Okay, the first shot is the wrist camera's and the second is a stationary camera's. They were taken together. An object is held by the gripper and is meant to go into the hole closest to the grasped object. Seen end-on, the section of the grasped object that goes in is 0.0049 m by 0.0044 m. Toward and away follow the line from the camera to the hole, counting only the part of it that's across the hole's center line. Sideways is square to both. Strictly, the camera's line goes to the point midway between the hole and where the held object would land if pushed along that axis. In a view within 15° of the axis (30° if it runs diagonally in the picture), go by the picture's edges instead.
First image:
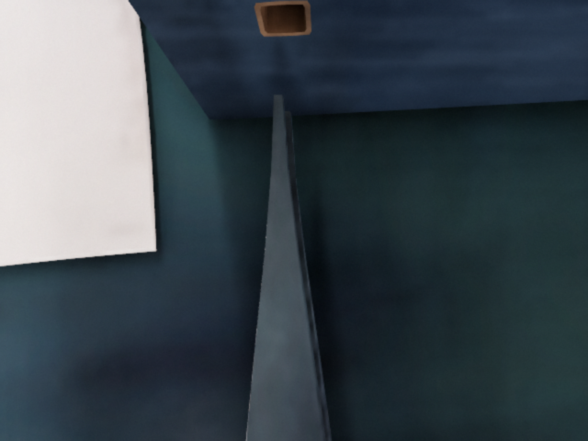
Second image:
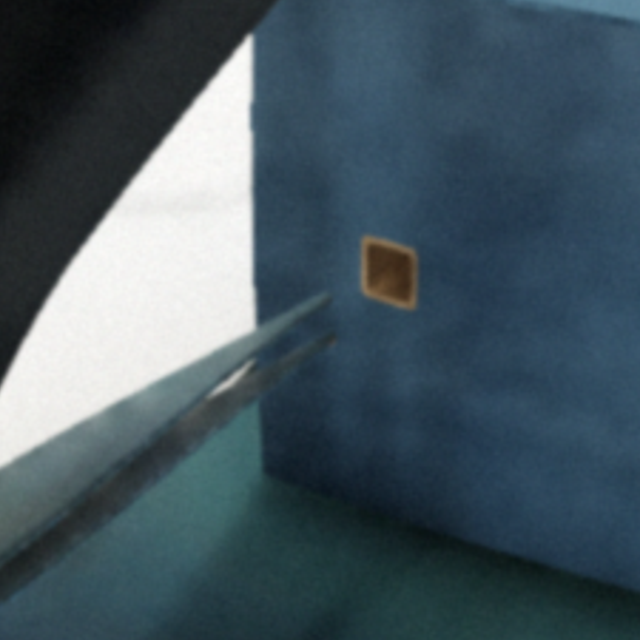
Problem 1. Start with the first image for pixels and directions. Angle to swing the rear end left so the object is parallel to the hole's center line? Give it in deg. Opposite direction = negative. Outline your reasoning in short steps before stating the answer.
Leading end at (282, 104)
30 mm back along its center line: (287, 373)
If it were straight, that would be at (289, 370)
The difference has a component of 2.5 px left
At about 9.63 px/mm, that's 2.5 / 9.63 = 0.3 mm
Its rear end leans asin(0.3 / 30) = 1° that way, so its leading end points right
Answer: -1
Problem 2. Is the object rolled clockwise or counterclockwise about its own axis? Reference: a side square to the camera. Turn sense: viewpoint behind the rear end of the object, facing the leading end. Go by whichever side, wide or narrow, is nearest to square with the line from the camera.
Counterclockwise
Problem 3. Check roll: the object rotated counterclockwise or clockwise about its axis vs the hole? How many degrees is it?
Counterclockwise, 9°
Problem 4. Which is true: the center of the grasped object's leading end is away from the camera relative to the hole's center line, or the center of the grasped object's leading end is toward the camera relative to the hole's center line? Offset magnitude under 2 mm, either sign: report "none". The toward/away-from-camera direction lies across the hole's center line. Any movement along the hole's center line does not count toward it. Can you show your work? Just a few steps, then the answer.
The first image: leading end at (282, 104), hole at (284, 19)
The second image: leading end at (330, 316), hole at (389, 272)
Let g be the gap along the axis, d the offset away from the first image's camera, and s the offset to the right in the first image
s ≈ -0.4 mm
In the first image it looks 9.0 mm out along the axis: 0.83 g + 0.55 d = 9.0
In the second image it looks -0.2 mm across the axis (down is positive): 0.65 d + 0.76 s = -0.2
Solving: g = 10.7 mm, d = 0.2 mm
Answer: none
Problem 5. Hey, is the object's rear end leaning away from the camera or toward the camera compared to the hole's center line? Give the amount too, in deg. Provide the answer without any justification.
Toward, 5°
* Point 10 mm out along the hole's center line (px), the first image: (286, 97)
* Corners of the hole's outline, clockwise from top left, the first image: (259, 6), (304, 3), (306, 31), (265, 34)
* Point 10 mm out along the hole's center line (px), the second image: (338, 312)
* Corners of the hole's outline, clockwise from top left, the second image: (367, 241), (412, 253), (411, 304), (366, 292)
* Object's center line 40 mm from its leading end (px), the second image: (57, 492)
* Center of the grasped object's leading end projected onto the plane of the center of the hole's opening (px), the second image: (385, 273)
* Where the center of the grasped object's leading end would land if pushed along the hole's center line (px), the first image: (280, 20)
